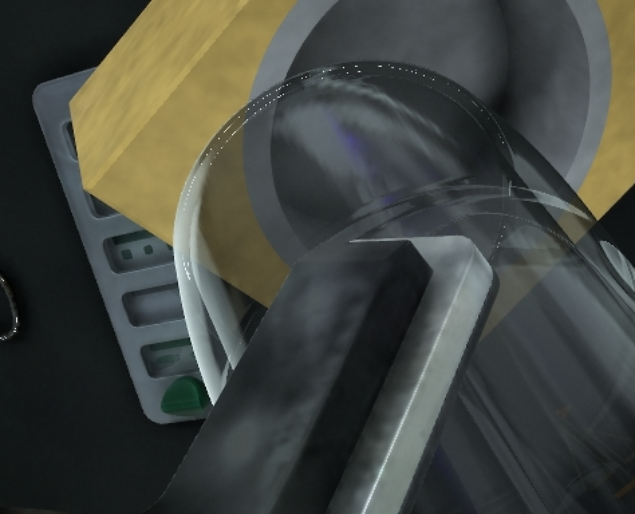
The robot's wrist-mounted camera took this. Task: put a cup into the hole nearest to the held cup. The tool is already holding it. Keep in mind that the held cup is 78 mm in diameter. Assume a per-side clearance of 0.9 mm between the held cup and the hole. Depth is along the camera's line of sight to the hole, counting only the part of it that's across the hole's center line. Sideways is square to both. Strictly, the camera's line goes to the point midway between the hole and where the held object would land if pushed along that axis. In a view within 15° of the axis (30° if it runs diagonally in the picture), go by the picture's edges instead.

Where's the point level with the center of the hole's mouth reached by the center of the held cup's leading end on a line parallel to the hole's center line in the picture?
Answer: [339, 217]

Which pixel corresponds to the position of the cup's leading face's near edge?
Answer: [222, 122]

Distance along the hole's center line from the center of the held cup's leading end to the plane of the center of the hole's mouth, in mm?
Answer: 7.9 mm

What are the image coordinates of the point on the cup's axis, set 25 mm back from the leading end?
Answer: [388, 293]

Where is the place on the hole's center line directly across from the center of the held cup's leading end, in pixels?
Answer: [455, 147]

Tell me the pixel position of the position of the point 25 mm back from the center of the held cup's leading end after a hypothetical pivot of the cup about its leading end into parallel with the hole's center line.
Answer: [397, 288]

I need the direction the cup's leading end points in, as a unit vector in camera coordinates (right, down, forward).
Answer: [-0.26, -0.51, 0.82]

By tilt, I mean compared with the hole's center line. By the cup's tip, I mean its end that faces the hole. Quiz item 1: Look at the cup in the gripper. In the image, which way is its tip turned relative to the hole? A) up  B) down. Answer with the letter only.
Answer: A

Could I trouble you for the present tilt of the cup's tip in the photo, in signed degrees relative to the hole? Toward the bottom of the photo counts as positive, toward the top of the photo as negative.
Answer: -5°

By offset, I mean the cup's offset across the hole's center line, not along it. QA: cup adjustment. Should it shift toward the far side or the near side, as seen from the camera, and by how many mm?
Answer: Far side, 4.5 mm

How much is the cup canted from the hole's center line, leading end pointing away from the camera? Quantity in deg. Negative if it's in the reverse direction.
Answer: 2

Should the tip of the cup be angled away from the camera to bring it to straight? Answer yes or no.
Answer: no

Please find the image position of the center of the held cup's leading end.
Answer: [351, 232]

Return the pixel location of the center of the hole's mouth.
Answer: [439, 135]
